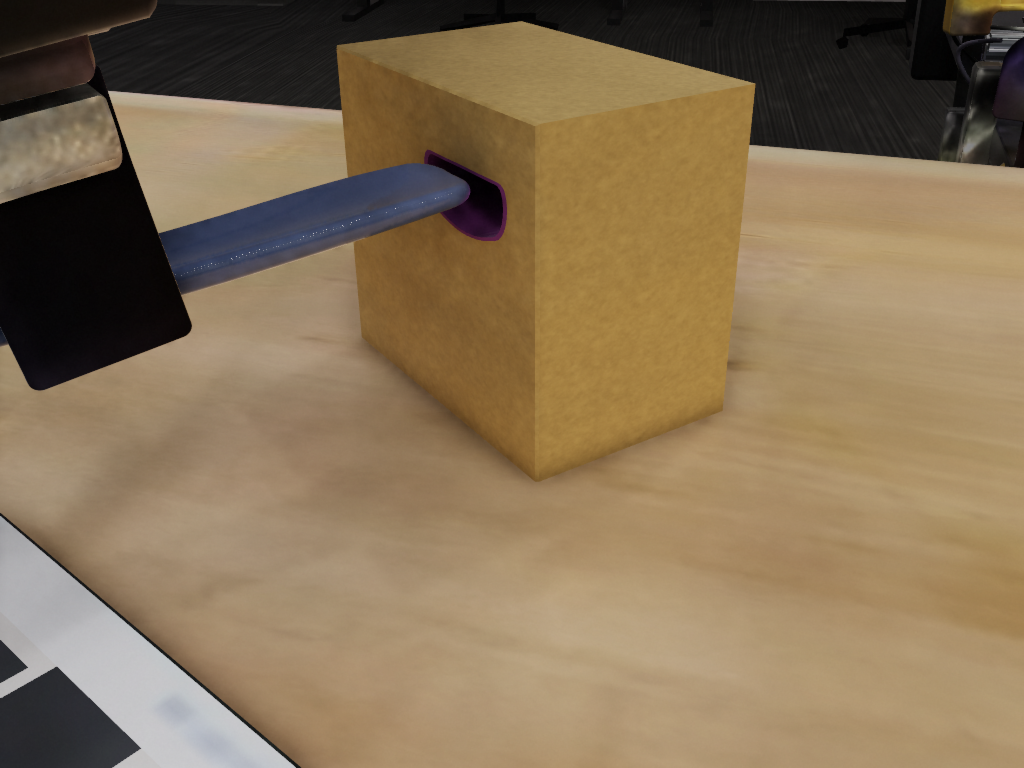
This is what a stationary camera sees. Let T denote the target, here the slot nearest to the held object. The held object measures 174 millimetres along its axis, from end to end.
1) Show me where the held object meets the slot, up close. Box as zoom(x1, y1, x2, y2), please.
zoom(100, 0, 600, 500)
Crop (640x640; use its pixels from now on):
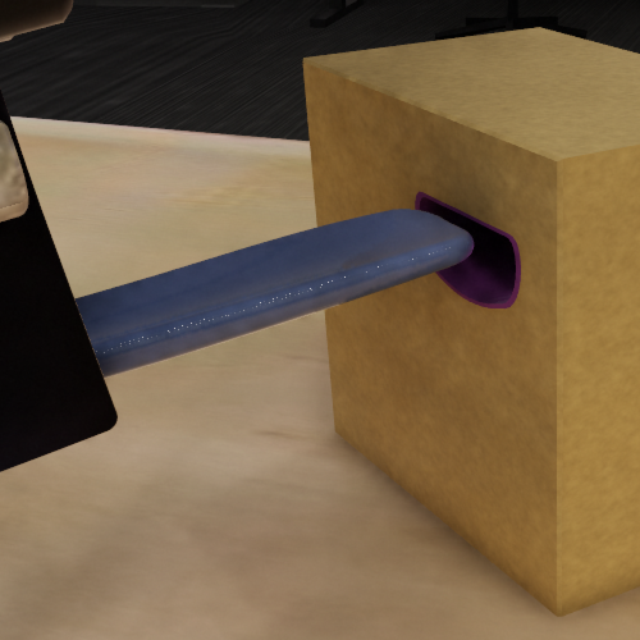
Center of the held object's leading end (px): [457, 231]
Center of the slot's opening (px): [465, 256]
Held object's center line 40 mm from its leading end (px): [155, 325]
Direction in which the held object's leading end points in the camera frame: [0.84, -0.35, 0.42]
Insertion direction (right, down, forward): [0.84, -0.27, 0.47]
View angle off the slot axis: 62°
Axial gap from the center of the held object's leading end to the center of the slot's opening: 1.6 mm
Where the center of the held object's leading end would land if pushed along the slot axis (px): [468, 228]
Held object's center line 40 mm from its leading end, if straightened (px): [150, 295]
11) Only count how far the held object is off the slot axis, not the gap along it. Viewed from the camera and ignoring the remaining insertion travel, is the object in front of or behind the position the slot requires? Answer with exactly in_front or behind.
in_front
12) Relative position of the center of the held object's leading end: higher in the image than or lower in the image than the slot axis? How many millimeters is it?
Higher, 3.4 mm
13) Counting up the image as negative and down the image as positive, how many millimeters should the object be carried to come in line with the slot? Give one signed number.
+3.4 mm
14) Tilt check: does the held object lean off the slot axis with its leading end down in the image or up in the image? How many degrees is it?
Up, 5°
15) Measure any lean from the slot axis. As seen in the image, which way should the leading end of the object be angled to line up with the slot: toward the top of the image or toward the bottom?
bottom
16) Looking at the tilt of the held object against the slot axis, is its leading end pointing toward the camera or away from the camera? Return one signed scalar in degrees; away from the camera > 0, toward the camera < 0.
-3
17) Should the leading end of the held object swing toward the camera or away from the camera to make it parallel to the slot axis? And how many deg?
Away, 3°
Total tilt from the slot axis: 6°
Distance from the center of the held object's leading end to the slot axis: 4.1 mm
